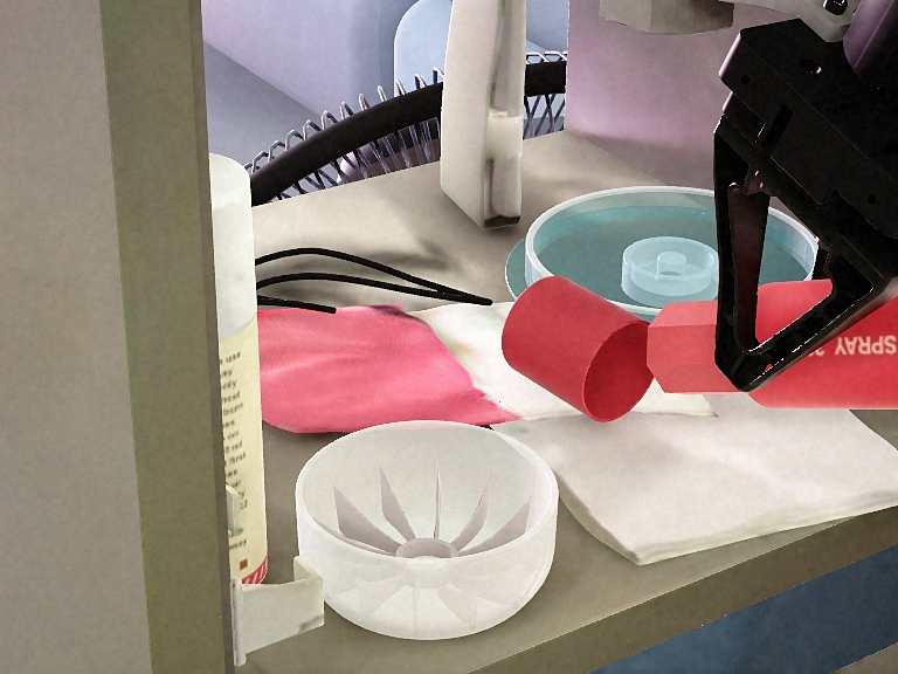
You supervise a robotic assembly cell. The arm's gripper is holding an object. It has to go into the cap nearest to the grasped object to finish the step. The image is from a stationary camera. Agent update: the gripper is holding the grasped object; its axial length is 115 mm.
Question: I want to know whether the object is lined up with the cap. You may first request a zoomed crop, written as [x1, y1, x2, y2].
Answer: [408, 184, 898, 674]
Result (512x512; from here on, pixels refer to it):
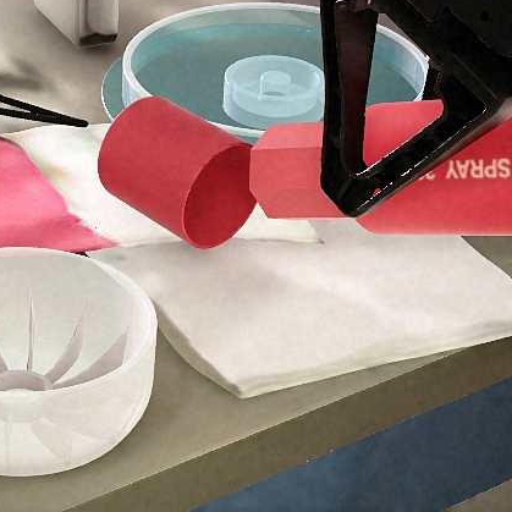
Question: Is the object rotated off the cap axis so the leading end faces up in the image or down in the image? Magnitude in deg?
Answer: 22 degrees down
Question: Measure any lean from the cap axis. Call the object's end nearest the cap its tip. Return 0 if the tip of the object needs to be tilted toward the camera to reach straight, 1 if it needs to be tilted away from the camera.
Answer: 0
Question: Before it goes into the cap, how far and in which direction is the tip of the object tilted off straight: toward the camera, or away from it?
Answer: 14° away from the camera
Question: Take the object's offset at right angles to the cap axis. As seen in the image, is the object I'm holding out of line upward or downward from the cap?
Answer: upward
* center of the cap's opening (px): (223,196)
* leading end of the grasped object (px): (282,172)
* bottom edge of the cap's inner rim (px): (196,244)
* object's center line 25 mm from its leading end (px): (349,170)
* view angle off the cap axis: 55 degrees
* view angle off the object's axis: 46 degrees
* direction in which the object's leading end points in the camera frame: [-0.64, 0.03, 0.77]
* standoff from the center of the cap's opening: 15.0 mm
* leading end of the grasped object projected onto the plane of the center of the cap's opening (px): (244,151)
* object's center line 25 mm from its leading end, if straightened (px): (348,209)
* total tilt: 26 degrees
